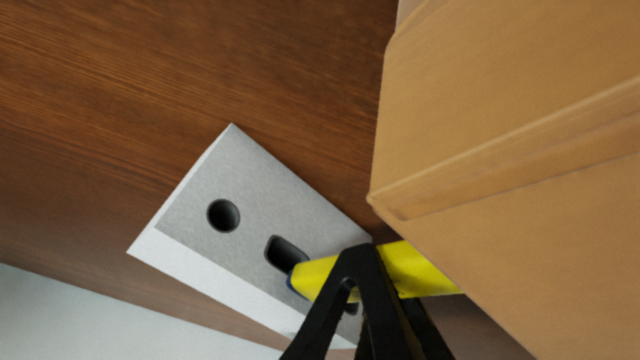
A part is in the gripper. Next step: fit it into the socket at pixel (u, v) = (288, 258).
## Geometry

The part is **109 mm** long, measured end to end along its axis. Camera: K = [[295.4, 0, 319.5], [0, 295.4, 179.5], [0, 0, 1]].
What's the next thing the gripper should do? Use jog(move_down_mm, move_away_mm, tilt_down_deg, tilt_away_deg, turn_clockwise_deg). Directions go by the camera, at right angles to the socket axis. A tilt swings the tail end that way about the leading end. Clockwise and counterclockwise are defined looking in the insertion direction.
jog(-14.1, 2.2, -5, -5, 0)
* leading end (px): [298, 285]
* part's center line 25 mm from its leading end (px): [338, 279]
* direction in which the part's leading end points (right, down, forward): [-0.74, 0.32, 0.59]
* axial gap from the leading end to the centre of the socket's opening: 4.6 mm
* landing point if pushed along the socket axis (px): [293, 287]
